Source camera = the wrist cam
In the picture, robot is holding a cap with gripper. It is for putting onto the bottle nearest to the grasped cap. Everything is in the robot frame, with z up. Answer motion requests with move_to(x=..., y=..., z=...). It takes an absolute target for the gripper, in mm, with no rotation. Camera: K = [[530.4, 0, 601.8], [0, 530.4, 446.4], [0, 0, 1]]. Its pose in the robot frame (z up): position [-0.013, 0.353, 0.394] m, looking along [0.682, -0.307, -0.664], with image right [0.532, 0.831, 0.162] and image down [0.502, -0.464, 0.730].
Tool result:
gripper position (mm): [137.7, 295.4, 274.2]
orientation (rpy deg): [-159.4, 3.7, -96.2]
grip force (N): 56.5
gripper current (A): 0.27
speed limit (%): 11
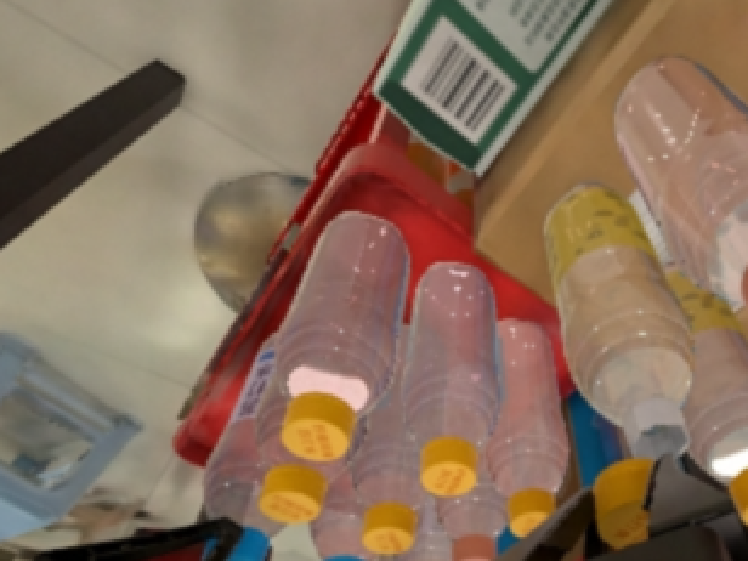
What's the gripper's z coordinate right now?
274.2 mm
